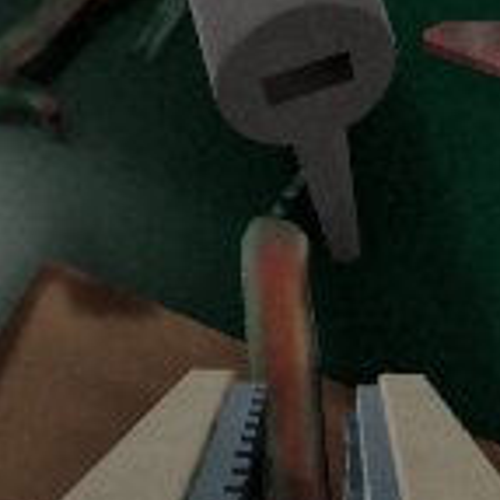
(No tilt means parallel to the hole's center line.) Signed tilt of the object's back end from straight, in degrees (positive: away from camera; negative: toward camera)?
+10°

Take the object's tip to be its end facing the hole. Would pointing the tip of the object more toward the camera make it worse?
Yes

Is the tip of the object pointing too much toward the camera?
Yes

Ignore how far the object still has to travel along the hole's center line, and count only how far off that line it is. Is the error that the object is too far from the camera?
Yes

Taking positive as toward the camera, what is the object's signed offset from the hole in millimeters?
-6.8 mm

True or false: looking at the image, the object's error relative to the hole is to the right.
False

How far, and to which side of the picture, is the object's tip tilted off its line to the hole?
9° to the right
